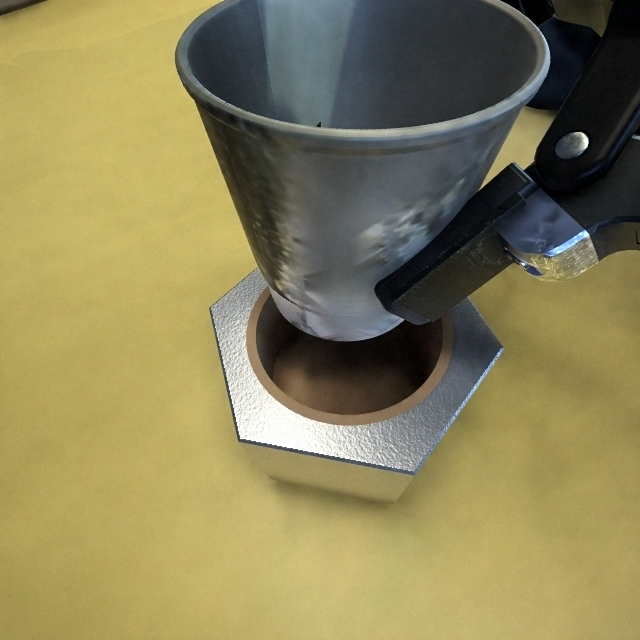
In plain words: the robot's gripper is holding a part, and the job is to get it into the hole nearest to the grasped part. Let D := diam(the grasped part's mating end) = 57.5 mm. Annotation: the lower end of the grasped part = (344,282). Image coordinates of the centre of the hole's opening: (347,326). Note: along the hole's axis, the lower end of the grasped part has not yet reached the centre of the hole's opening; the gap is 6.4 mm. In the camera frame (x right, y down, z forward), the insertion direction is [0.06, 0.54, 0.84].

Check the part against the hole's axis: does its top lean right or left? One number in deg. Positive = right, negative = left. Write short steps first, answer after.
Bottom at (344,282)
50 mm back along its center line: (352,142)
If it were straight, that would be at (343,145)
The difference has a component of 9.5 px right
At about 4.42 px/mm, that's 9.5 / 4.42 = 2.1 mm
Its top leans asin(2.1 / 50) = 2° that way, so its bottom points left
Final answer: 2
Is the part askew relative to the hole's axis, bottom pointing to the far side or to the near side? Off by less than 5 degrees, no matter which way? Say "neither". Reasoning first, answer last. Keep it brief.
Bottom at (344,282)
50 mm back along its center line: (352,142)
If it were straight, that would be at (343,145)
The difference has a component of 2.5 px to the far side
At about 2.63 px/mm, that's 2.5 / 2.63 = 1.0 mm
Its top leans asin(1.0 / 50) = 1° that way, so its bottom points to the near side
Final answer: neither
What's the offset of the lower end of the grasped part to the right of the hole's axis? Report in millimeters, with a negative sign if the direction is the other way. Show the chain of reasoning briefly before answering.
Bottom at (344,282), hole at (347,326)
Gap along the axis ≈ 6.4 mm
Pushed straight in, it lands at (344,293)
Its miss has a component of 3.4 px left
Scale that way ≈ 2.95 px/mm
Offset = 3.4 / 2.95 = 1.2 mm
Final answer: -1.2
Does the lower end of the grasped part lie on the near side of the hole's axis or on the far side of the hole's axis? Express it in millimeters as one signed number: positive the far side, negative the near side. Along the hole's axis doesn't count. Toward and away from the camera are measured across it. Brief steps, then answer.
Bottom at (344,282), hole at (347,326)
Gap along the axis ≈ 6.4 mm
Pushed straight in, it lands at (344,293)
Its miss has a component of 32.3 px to the far side
Scale that way ≈ 2.43 px/mm
Offset = 32.3 / 2.43 = 13.3 mm
Final answer: 13.3
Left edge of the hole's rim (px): (256,326)
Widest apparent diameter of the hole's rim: 187 px
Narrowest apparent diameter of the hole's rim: 157 px
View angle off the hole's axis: 32 degrees
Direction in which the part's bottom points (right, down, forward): [0.01, 0.56, 0.83]
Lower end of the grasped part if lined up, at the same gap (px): (348,315)
